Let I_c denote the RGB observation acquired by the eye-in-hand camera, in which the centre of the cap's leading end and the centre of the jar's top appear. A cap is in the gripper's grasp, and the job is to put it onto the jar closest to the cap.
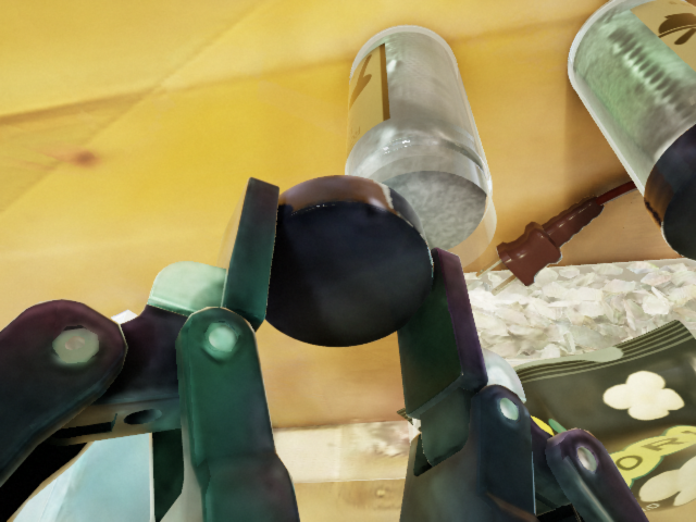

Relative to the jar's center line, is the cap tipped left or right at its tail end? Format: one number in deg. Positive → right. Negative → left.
5
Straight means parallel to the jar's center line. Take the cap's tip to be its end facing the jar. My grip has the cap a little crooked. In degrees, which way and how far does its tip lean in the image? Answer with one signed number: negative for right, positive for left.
5°
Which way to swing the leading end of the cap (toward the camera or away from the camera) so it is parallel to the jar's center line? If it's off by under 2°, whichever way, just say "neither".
toward
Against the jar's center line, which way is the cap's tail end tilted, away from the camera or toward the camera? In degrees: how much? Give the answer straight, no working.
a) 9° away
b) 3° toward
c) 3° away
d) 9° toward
d
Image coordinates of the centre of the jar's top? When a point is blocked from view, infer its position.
(418, 210)
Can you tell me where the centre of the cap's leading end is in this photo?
(339, 252)
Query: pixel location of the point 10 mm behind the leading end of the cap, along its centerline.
(340, 276)
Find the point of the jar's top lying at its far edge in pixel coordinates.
(416, 257)
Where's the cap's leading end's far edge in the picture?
(346, 314)
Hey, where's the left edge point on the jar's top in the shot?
(353, 213)
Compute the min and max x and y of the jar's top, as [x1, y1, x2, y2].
[353, 155, 486, 256]
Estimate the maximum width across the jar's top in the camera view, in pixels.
134
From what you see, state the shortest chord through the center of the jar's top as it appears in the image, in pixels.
101
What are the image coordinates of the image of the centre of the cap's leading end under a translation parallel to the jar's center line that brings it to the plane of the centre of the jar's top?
(341, 211)
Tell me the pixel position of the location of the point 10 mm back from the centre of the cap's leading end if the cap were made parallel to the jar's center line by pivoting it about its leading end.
(337, 281)
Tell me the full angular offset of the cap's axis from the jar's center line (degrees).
10
